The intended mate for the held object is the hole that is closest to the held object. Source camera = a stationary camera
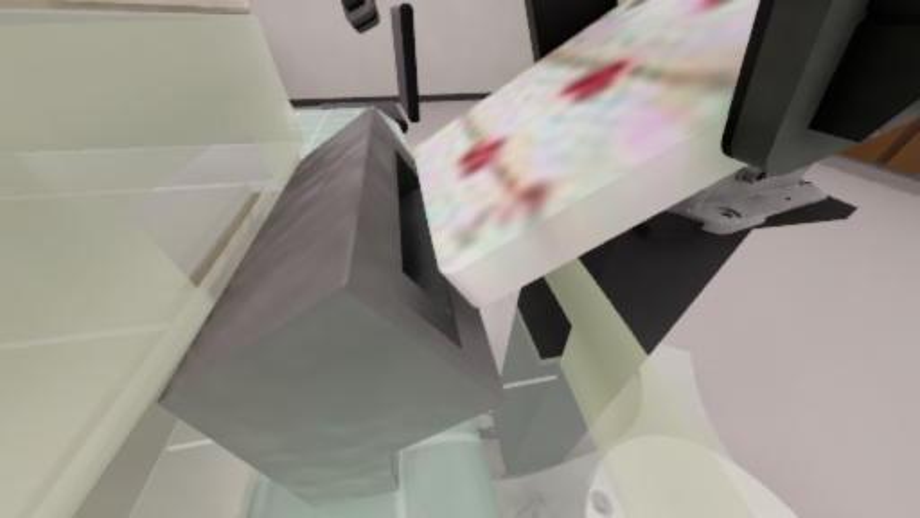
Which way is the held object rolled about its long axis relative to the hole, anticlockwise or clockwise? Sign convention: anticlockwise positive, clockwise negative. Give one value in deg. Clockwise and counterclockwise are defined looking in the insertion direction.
1
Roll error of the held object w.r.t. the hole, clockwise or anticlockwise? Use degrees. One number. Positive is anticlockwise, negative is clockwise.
1
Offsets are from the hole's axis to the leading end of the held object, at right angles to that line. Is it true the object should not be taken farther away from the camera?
No
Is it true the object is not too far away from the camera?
Yes
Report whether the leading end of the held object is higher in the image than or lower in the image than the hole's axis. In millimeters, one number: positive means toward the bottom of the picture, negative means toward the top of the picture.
2.4
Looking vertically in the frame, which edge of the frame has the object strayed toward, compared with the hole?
The bottom edge
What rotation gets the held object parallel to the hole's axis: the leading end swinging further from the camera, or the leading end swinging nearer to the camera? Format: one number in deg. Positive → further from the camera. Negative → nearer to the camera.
1
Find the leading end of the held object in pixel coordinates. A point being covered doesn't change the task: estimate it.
(434, 212)
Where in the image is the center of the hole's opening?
(416, 212)
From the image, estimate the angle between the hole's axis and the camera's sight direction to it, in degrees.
76
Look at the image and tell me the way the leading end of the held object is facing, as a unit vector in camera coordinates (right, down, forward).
[-0.85, 0.50, 0.19]
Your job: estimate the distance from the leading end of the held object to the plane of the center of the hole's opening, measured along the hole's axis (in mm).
5.7
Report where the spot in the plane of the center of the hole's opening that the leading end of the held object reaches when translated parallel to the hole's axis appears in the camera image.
(415, 224)
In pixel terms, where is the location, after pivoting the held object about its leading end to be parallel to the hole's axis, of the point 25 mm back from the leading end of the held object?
(524, 155)
